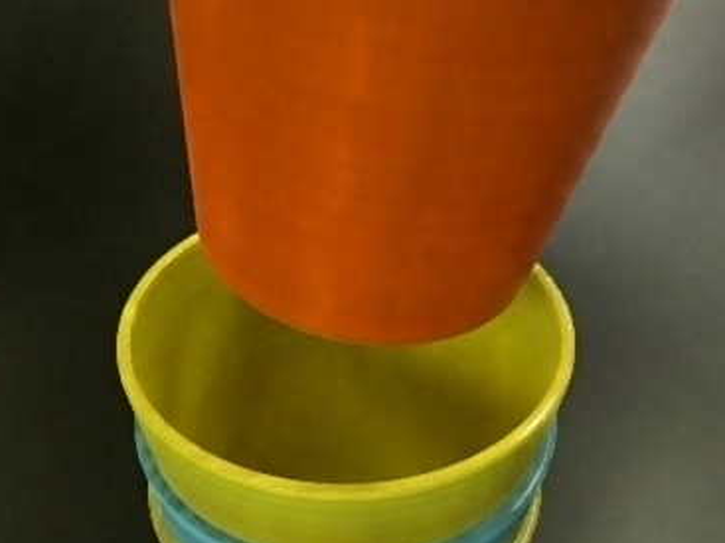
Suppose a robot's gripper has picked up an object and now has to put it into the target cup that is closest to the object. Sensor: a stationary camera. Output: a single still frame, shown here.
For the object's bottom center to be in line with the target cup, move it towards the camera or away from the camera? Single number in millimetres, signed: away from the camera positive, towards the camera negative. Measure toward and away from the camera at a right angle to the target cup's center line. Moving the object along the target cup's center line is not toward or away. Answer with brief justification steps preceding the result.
Bottom at (361, 244), target cup at (343, 324)
Gap along the axis ≈ 12.2 mm
Pushed straight in, it lands at (360, 302)
Its miss has a component of 22.4 px away from the camera
Scale that way ≈ 3.66 px/mm
Offset = 22.4 / 3.66 = 6.1 mm
Answer: -6.1
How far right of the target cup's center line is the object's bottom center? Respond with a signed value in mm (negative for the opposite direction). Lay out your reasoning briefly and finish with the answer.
Bottom at (361, 244), target cup at (343, 324)
Gap along the axis ≈ 12.2 mm
Pushed straight in, it lands at (360, 302)
Its miss has a component of 16.9 px right
Scale that way ≈ 5.76 px/mm
Offset = 16.9 / 5.76 = 2.9 mm
Answer: 2.9
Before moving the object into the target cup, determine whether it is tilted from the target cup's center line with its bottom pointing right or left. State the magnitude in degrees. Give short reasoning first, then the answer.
Bottom at (361, 244)
30 mm back along its center line: (393, 72)
If it were straight, that would be at (365, 72)
The difference has a component of 28.2 px right
At about 6.87 px/mm, that's 28.2 / 6.87 = 4.1 mm
Its rear end leans asin(4.1 / 30) = 8° that way, so its bottom points left
Answer: Left, 8°
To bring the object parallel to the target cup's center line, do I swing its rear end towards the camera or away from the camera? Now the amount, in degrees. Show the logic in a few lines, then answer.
If it were straight, the object would be seen about 55° from end-on
It's seen about 56° from end-on
Its rear end leans 56 - 55 = 1° away from the camera, so its bottom points towards the camera
Answer: Towards, 1°
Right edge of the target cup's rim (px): (560, 325)
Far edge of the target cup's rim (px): (345, 203)
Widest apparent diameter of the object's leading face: 329 px
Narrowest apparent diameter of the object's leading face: 187 px
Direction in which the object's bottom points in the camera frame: [-0.10, 0.68, 0.73]
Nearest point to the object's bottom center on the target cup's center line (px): (343, 266)
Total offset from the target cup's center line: 6.8 mm
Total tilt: 8°
